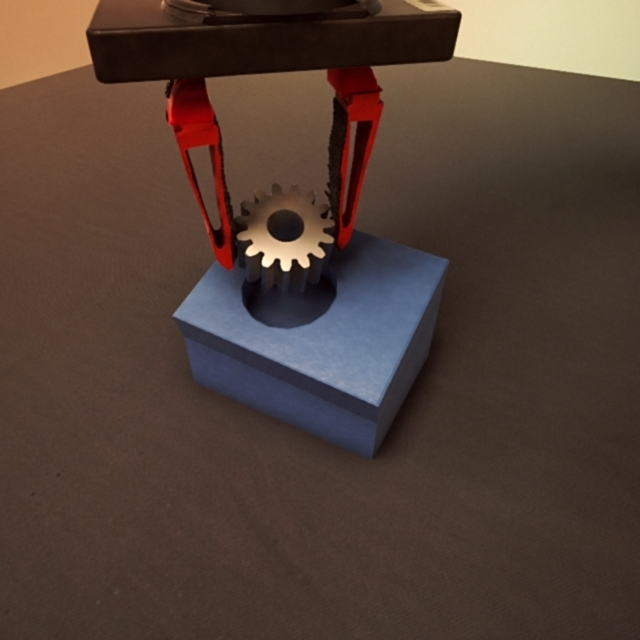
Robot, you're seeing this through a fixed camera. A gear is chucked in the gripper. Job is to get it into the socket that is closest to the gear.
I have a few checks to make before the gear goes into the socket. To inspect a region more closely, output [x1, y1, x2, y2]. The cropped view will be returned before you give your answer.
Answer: [190, 180, 390, 380]
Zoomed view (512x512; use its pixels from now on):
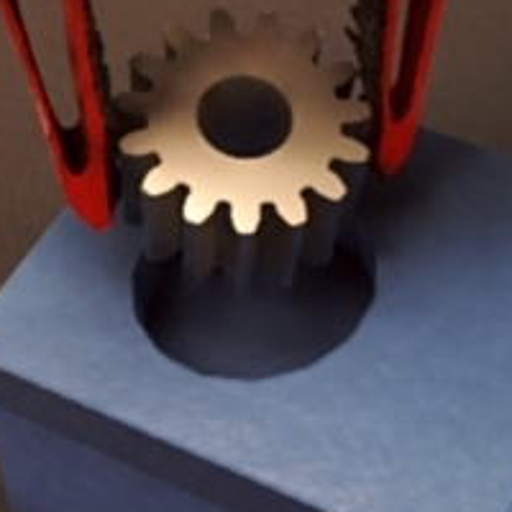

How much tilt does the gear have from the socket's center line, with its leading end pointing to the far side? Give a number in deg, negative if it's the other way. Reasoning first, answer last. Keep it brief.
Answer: Leading end at (237, 190)
20 mm back along its center line: (243, 133)
If it were straight, that would be at (221, 112)
The difference has a component of 21.7 px to the near side
At about 4.36 px/mm, that's 21.7 / 4.36 = 5.0 mm
Its back end leans asin(5.0 / 20) = 14° that way, so its leading end points to the far side
Answer: 14

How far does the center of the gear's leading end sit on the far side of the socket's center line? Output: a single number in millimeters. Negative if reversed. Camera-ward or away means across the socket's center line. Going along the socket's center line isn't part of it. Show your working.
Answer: Leading end at (237, 190), socket at (253, 275)
Gap along the axis ≈ 7.2 mm
Pushed straight in, it lands at (242, 215)
Its miss has a component of 61.1 px to the far side
Scale that way ≈ 4.28 px/mm
Offset = 61.1 / 4.28 = 14.3 mm
Answer: 14.3
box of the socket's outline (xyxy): [131, 182, 376, 380]
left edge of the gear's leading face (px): (119, 205)
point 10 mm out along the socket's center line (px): (246, 241)
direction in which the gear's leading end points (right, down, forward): [-0.12, 0.35, 0.93]
